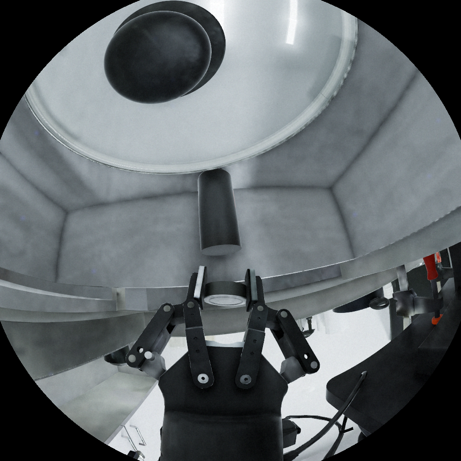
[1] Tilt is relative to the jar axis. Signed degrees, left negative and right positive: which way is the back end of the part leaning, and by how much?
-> -8°
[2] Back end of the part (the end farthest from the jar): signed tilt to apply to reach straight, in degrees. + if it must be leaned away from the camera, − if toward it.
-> 16°
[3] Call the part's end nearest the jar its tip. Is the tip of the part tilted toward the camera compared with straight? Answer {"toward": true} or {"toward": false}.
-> {"toward": false}
